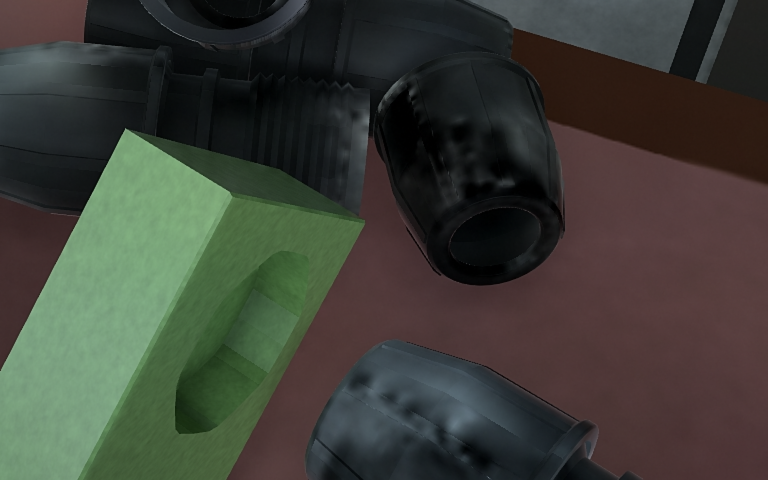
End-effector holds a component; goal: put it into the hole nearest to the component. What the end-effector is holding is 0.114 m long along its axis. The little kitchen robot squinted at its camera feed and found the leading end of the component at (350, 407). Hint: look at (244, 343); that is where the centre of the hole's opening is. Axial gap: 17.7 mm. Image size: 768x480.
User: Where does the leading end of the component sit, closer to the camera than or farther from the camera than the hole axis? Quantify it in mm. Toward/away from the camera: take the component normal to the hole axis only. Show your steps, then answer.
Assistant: Leading end at (350, 407), hole at (244, 343)
Gap along the axis ≈ 17.7 mm
Pushed straight in, it lands at (283, 363)
Its miss has a component of 43.4 px farther from the camera
Scale that way ≈ 1.7 px/mm
Offset = 43.4 / 1.7 = 25.5 mm
So: 25.5 mm farther
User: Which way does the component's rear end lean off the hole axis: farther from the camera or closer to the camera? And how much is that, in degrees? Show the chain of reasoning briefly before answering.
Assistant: If it were straight, the component would be seen about 74° from end-on
It's seen about 74° from end-on
Its rear end leans 74 - 74 = 0°
So: 0 degrees
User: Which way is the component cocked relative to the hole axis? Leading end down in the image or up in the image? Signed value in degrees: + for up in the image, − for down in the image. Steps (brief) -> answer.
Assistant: Leading end at (350, 407)
20 mm back along its center line: (429, 458)
If it were straight, that would be at (429, 458)
The difference has a component of 0.9 px up in the image
At about 4.94 px/mm, that's 0.9 / 4.94 = 0.2 mm
Its rear end leans asin(0.2 / 20) = 1° that way, so its leading end points down in the image
So: -1
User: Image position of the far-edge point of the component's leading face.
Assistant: (368, 419)
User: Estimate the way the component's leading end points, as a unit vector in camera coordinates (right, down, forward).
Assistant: [-0.82, -0.48, 0.32]
